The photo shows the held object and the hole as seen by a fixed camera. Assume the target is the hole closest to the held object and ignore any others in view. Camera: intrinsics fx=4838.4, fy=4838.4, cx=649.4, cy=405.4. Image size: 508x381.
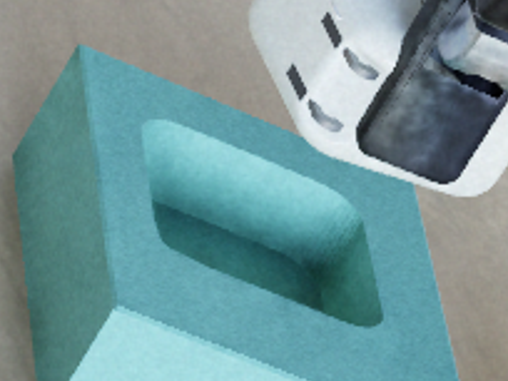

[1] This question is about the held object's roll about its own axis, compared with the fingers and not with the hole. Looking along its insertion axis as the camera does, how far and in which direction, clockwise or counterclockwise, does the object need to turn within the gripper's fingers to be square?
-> It needs to turn 13.6° clockwise in the fingers.
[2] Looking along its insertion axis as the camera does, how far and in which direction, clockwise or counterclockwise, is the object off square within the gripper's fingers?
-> It's 13.6° counterclockwise off square in the fingers.
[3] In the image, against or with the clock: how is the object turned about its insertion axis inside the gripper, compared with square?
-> against the clock
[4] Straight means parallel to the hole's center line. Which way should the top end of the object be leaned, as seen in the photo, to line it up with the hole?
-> Left
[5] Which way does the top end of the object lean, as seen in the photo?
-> Right
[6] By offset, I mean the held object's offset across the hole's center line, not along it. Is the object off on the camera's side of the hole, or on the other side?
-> the other side
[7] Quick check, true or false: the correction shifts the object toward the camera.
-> True
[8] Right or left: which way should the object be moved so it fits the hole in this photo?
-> left
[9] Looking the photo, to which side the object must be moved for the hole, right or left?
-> Left
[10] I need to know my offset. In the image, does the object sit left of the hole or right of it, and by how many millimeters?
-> Right of it, 5 mm
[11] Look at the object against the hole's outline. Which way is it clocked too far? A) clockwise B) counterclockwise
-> B
